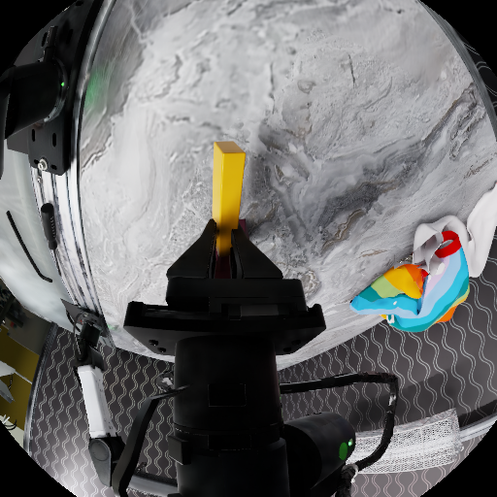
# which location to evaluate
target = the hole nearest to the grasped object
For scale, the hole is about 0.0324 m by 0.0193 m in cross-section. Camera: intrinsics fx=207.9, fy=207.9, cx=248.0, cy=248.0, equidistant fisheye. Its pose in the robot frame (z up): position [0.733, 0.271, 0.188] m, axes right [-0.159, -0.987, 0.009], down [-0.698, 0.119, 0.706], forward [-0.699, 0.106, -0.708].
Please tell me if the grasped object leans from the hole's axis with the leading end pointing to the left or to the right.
left

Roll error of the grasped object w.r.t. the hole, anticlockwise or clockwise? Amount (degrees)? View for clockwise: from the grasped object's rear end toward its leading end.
18.2° anticlockwise

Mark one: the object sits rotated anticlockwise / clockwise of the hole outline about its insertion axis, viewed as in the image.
anticlockwise

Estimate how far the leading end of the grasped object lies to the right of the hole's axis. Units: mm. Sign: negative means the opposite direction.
0

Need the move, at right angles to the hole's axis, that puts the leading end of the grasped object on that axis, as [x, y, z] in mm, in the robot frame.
[0.0, 0.3, 0.6]

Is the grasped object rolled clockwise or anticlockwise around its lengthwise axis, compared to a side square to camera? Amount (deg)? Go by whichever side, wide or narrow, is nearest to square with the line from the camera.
15.5° anticlockwise

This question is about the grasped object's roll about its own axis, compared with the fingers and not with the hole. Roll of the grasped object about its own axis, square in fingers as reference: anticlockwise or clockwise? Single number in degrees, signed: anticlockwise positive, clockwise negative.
14.8

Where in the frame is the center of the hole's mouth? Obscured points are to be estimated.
(227,257)

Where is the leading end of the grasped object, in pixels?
(223,245)

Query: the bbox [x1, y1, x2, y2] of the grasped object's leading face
[212, 234, 235, 258]

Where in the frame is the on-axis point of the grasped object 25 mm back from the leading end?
(224,223)

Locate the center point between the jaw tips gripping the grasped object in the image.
(224,227)

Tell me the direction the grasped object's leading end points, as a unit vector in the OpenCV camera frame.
[-0.11, 0.71, 0.70]

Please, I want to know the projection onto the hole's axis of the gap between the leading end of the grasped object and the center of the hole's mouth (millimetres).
15

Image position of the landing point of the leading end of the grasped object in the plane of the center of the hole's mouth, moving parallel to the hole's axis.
(227,257)

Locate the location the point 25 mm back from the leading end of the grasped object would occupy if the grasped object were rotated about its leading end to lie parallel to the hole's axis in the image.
(216,223)
